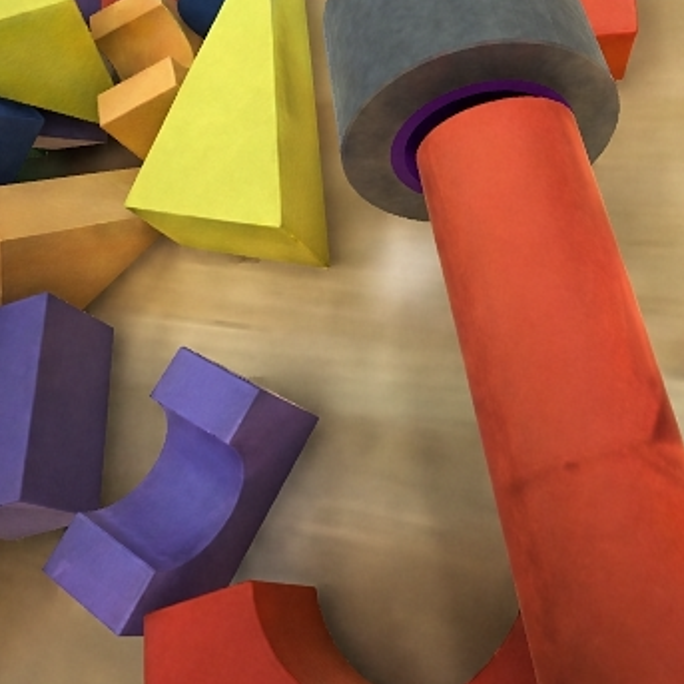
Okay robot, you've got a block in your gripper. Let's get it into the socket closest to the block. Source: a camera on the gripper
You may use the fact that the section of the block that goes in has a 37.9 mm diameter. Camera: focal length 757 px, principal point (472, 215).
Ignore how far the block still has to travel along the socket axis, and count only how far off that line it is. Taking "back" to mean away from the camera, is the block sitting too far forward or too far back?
too far forward
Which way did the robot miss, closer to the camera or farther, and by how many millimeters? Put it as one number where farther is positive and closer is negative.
-6.9 mm
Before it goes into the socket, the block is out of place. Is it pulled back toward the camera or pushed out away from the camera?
Pulled back
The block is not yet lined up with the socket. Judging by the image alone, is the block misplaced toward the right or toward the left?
Toward the right
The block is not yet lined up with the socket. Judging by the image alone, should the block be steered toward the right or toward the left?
Toward the left
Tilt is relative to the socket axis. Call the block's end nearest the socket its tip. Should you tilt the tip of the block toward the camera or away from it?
away
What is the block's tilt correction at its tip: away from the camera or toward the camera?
The tip needs 9° away from the camera.
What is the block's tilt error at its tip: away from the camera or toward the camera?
The tip is off by 9° toward the camera.
